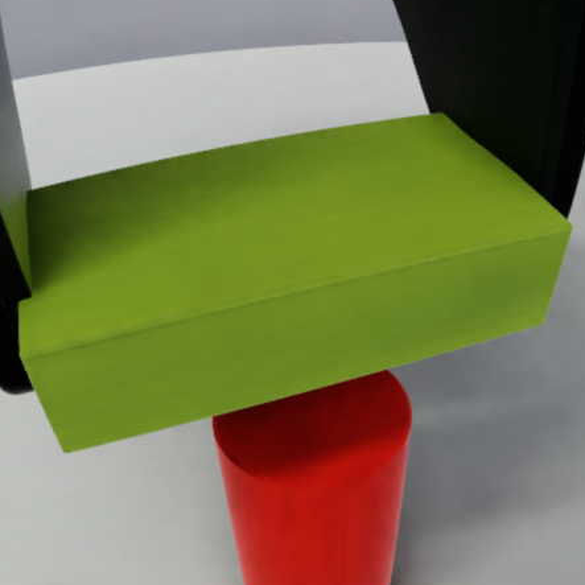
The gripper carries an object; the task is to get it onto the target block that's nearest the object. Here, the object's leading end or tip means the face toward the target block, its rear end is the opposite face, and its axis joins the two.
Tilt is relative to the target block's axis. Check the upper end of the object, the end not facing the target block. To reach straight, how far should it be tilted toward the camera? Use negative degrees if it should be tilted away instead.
-6°

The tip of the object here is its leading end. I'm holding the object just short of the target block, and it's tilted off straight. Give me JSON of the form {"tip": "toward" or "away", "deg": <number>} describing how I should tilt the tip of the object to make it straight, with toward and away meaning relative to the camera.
{"tip": "toward", "deg": 6}

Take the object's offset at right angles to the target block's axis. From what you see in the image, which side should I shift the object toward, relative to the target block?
The right

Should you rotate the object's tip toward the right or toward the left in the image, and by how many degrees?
Toward the right, 2°
